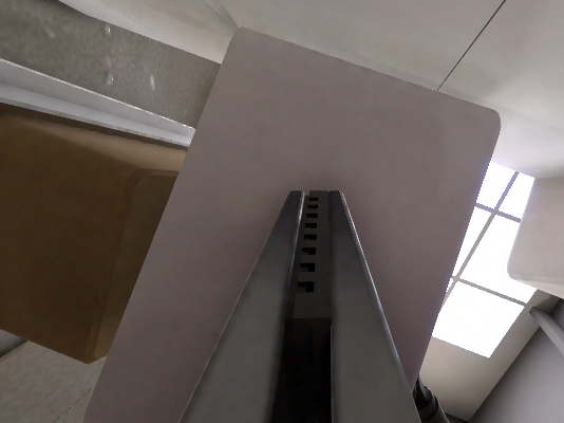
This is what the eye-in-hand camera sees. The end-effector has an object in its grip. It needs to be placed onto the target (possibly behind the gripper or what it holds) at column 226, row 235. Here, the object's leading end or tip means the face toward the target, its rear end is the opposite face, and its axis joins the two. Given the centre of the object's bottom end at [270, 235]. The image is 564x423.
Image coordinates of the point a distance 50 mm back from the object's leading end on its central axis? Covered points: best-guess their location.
[344, 262]
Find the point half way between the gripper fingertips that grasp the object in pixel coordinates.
[317, 238]
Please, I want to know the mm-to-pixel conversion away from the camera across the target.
0.6
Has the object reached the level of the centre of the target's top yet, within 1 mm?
No
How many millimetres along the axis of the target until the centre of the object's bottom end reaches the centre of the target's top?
31.3 mm
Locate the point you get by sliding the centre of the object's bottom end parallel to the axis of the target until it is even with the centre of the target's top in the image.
[225, 218]
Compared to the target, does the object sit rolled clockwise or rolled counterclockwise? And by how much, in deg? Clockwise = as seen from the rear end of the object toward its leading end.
Clockwise, 12 degrees
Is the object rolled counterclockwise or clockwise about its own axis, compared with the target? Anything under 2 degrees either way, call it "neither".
Clockwise
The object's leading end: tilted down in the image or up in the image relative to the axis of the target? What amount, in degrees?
Down, 1 degree
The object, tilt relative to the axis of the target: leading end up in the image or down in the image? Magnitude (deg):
Down, 1 degree
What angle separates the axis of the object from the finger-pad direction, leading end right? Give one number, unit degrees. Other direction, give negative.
-69
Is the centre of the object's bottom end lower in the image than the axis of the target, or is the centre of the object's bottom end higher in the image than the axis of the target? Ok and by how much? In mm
Higher, 10.5 mm
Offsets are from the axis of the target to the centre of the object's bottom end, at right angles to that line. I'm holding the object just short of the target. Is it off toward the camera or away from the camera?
It's off toward the camera.
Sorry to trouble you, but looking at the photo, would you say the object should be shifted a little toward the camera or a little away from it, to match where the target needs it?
away
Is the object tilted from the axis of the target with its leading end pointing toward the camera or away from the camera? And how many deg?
Away, 1 degree
